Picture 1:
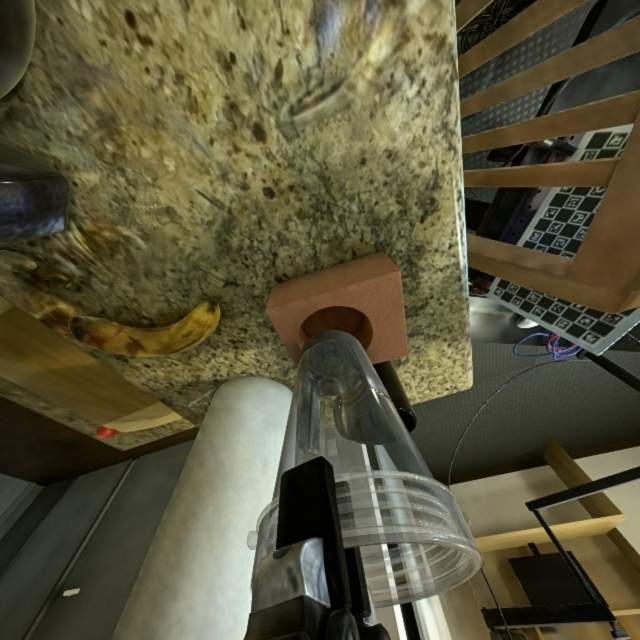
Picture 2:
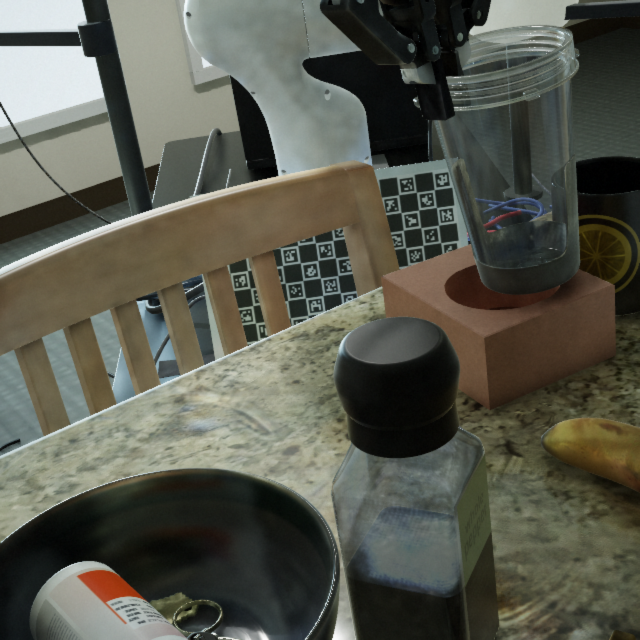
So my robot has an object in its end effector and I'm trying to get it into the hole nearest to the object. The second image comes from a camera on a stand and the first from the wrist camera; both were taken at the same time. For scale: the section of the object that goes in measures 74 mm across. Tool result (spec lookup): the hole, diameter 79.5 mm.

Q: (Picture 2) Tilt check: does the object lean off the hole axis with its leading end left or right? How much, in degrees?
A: right, 6°
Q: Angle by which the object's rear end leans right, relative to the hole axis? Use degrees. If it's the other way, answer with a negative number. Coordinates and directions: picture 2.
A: -6
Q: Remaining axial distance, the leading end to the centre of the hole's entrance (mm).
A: 6.2 mm
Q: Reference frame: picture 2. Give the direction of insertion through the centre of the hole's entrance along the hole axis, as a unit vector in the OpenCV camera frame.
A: [0.14, 0.88, 0.45]
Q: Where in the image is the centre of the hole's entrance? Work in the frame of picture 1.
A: (335, 338)
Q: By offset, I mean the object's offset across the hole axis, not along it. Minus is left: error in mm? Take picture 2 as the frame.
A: 20.1 mm
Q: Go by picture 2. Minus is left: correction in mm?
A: -20.1 mm
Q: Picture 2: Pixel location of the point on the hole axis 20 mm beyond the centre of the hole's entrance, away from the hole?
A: (499, 257)
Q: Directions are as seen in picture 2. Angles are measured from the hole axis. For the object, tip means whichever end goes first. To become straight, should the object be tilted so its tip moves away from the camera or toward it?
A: It should be tilted so its tip moves toward the camera.
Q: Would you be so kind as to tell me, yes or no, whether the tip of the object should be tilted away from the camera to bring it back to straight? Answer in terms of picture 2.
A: No
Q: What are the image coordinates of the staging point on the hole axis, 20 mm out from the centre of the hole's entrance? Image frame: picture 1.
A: (337, 351)
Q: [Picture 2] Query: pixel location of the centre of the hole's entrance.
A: (501, 283)
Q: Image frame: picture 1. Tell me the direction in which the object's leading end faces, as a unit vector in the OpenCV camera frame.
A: [-0.05, -0.48, 0.88]
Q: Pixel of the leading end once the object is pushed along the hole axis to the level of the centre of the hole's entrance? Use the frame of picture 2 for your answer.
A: (530, 280)
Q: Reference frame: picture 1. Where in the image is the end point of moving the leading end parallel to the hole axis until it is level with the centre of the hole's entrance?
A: (330, 352)
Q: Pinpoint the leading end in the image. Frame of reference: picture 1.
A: (331, 356)
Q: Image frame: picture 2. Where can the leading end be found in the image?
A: (530, 272)
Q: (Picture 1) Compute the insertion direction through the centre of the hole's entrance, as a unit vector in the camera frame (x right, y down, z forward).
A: [-0.05, -0.57, 0.82]
